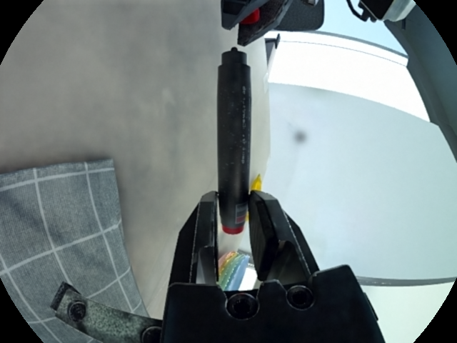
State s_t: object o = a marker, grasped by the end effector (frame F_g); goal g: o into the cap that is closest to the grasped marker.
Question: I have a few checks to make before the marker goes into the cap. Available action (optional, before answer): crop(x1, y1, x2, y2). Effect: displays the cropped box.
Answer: crop(160, 0, 320, 160)
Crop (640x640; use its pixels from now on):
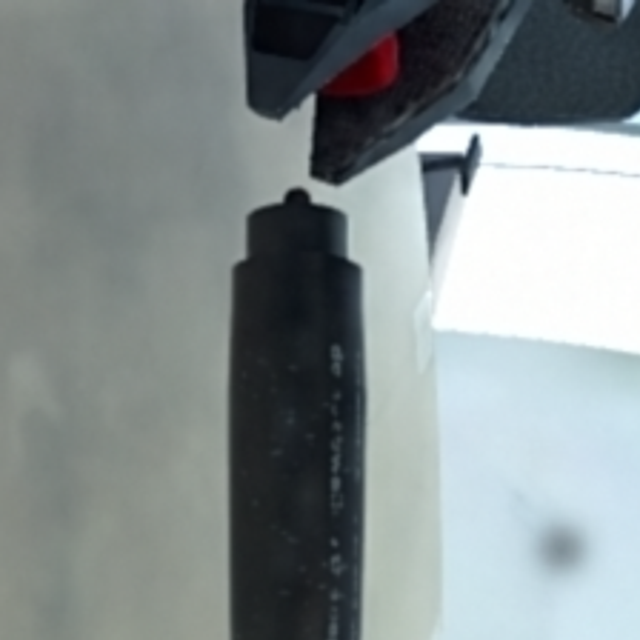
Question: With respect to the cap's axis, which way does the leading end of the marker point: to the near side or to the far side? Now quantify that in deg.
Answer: Far side, 1 degree
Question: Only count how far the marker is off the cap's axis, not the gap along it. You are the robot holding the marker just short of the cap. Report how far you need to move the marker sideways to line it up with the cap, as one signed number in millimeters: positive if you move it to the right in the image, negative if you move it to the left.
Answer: +3.5 mm
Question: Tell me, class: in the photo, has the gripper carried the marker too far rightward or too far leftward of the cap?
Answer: It has carried it too far leftward.
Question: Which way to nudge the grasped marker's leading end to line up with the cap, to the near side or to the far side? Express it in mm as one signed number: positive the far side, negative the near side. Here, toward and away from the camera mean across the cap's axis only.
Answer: 3.3
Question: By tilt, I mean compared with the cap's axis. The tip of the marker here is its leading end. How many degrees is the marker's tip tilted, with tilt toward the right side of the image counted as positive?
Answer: -5°
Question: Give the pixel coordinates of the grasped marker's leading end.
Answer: [297, 187]
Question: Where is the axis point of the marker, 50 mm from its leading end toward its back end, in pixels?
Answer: [297, 539]
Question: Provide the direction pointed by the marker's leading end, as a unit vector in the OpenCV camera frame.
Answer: [0.00, -0.96, -0.29]
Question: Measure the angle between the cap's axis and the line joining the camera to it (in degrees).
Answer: 56 degrees
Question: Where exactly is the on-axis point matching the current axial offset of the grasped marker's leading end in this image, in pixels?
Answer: [321, 198]
